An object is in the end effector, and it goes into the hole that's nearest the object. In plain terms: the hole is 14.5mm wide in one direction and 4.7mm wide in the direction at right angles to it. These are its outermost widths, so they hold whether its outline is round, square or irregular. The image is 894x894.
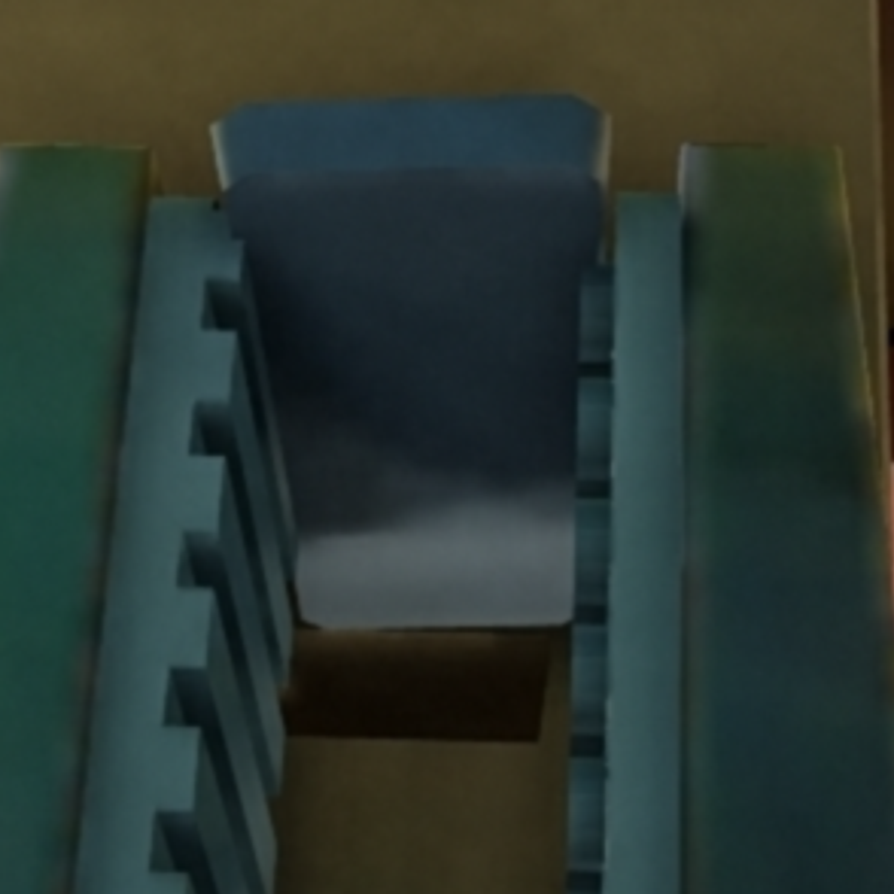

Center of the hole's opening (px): [377, 684]
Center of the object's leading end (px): [443, 605]
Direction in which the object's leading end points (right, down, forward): [0.04, 0.47, 0.88]

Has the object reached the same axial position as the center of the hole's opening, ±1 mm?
No

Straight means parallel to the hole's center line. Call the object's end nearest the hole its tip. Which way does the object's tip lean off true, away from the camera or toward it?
Toward

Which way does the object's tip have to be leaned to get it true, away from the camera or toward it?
Away

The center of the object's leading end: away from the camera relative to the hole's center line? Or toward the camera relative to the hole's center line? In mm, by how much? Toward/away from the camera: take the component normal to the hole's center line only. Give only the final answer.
Away, 1 mm

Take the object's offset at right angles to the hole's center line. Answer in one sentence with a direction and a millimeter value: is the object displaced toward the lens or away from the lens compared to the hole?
It is displaced 1 mm away from the lens.

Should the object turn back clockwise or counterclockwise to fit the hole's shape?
clockwise

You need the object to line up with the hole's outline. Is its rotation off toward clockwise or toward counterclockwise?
It's off toward counterclockwise.

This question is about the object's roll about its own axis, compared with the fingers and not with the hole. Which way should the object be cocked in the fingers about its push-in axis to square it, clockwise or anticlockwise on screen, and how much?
clockwise, 3°
